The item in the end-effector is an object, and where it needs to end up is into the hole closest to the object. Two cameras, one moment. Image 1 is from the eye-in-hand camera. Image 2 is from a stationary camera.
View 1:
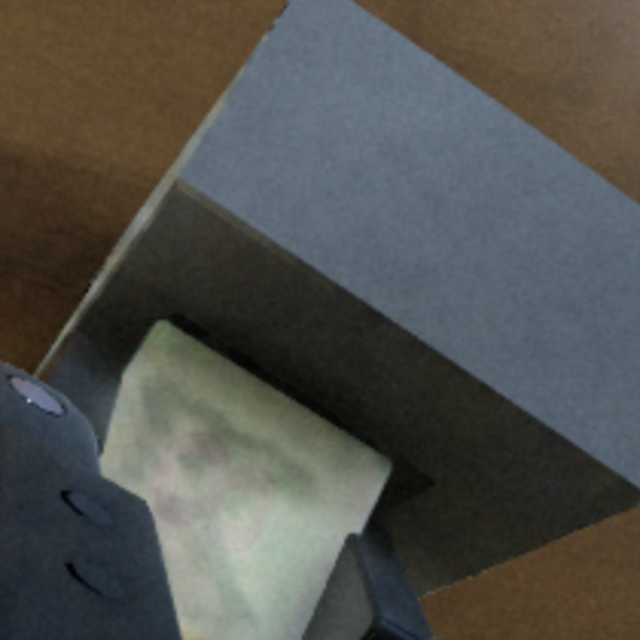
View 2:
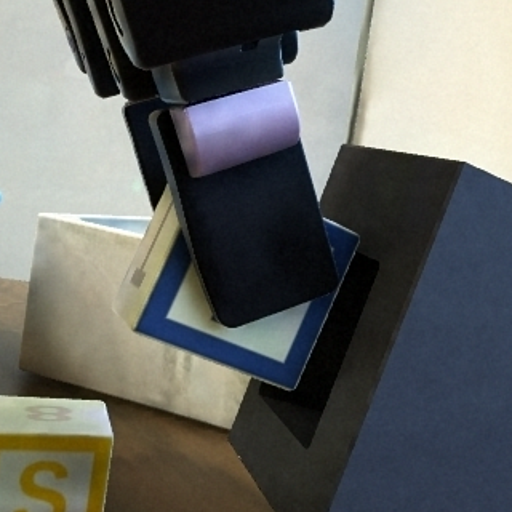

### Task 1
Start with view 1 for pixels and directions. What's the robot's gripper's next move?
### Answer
Tilt the object's back end 4.5° away from the viewer, pivoting on its leading end. Turn it 4.8° clockwise, as seen from its back end. Shift the object 5 mm away from the viewer. Then slide it straight in.

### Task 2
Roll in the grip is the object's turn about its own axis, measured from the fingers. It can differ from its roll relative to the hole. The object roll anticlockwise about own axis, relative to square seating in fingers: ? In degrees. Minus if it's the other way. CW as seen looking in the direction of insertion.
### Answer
5.0

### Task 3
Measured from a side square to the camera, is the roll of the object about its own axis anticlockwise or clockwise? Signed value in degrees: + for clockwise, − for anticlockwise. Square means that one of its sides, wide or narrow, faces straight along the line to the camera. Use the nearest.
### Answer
5.5
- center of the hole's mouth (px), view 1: [248, 446]
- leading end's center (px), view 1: [233, 443]
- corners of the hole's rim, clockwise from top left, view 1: [174, 309], [439, 483], [306, 554], [84, 412]
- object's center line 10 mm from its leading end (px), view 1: [195, 511]
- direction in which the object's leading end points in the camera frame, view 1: [0.45, -0.68, 0.58]
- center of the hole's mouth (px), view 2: [313, 333]
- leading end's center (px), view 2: [304, 304]
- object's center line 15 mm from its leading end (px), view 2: [232, 273]
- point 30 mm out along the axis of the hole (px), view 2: [160, 284]
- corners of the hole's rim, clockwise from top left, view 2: [318, 234], [381, 262], [307, 452], [257, 393]
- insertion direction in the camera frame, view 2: [0.82, 0.31, 0.48]
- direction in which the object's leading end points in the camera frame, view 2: [0.80, 0.39, 0.46]
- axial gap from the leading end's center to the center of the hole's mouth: 3 mm
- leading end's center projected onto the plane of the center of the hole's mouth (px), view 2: [318, 308]
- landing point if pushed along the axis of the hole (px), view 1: [244, 423]
